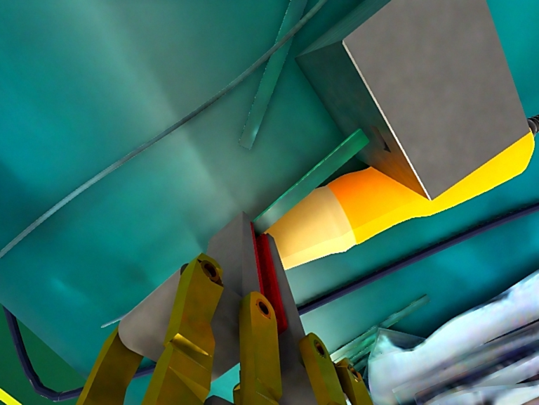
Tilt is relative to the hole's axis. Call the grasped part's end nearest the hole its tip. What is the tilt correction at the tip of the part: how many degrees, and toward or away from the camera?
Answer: 4° away from the camera
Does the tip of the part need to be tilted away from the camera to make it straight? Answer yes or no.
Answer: yes
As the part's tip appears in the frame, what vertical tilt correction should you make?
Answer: Tip tilted down
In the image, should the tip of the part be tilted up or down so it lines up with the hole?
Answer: down
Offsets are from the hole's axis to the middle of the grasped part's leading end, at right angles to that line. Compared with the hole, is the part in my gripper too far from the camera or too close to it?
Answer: It's too far from the camera.
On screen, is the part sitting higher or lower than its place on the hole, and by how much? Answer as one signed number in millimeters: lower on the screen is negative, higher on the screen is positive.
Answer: +5 mm
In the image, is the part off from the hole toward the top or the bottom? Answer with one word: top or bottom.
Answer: top
